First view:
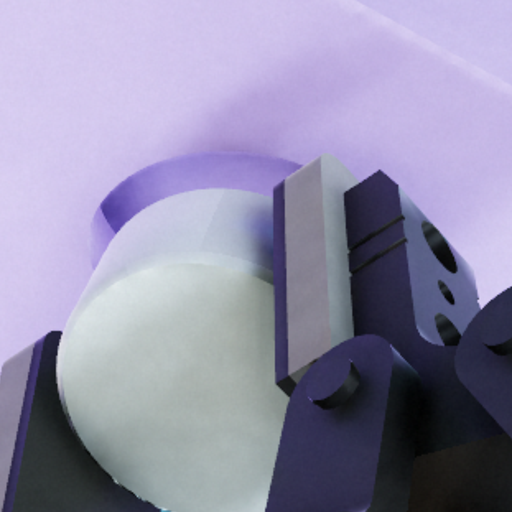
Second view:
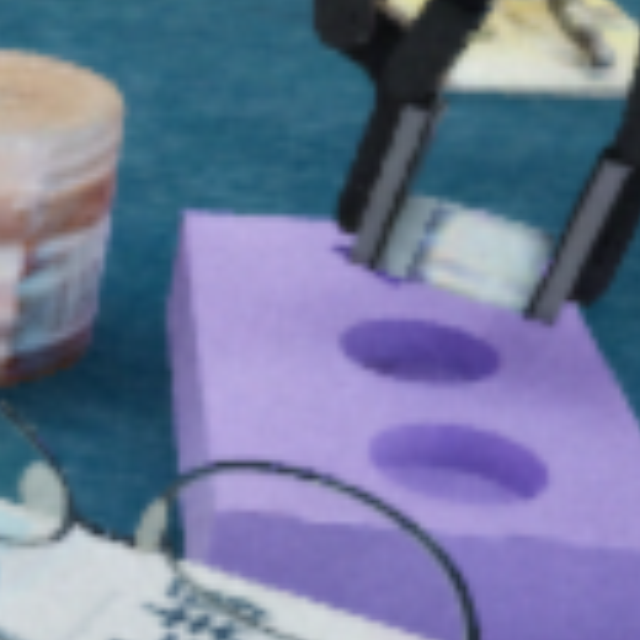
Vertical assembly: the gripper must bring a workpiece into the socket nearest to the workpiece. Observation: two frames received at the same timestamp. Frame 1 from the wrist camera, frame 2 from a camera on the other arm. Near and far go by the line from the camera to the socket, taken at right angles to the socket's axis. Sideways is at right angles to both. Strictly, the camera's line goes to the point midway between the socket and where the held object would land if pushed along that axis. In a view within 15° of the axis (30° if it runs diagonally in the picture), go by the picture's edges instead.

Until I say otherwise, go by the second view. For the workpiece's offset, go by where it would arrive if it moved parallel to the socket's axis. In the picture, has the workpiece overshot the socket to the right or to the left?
It has overshot to the right.

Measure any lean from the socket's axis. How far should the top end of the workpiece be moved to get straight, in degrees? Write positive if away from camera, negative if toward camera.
-21°

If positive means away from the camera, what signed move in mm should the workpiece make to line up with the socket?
-2.7 mm

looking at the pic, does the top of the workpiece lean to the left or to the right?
right

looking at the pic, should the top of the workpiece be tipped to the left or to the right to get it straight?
left

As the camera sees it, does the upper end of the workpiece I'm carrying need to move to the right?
No
